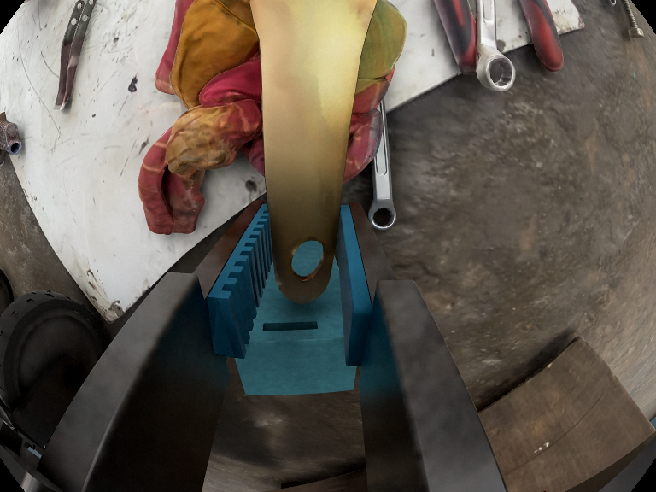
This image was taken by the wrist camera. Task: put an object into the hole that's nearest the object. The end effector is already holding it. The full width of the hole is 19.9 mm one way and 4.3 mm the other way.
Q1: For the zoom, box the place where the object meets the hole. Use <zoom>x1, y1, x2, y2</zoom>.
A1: <zoom>120, 100, 420, 400</zoom>
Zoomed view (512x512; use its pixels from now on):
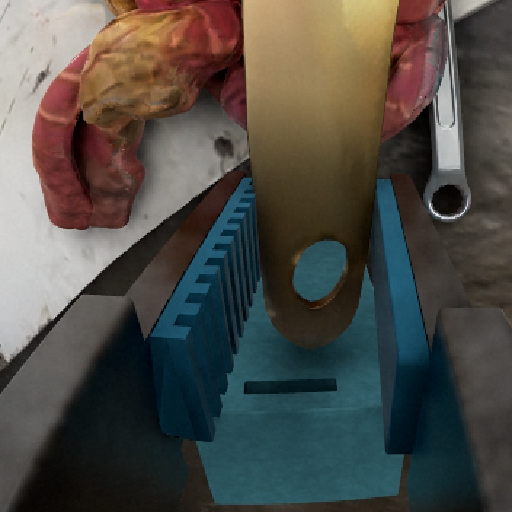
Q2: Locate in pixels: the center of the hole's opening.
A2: x=290, y=386
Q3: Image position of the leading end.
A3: x=312, y=345
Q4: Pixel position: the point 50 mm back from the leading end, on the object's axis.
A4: x=312, y=94
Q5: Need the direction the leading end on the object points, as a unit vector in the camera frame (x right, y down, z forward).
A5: [-0.04, 0.90, 0.44]
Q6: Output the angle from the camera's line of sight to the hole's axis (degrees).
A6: 49°
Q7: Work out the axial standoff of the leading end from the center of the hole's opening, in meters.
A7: 0.0090 m
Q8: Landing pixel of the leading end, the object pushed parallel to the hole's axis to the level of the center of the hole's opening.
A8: x=313, y=378
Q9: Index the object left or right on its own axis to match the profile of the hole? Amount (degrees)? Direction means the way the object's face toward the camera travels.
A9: left, 2°
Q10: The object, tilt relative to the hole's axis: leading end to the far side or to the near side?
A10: far side
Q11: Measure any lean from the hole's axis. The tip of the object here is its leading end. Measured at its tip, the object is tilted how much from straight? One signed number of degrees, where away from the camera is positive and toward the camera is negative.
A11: +2°
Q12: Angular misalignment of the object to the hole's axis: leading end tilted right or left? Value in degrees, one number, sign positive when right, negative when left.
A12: -1
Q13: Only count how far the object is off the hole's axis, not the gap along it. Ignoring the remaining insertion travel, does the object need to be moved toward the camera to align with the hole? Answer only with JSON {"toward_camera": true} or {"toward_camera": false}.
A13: {"toward_camera": true}
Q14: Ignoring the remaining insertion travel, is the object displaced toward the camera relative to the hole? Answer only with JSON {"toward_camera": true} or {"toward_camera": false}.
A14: {"toward_camera": false}
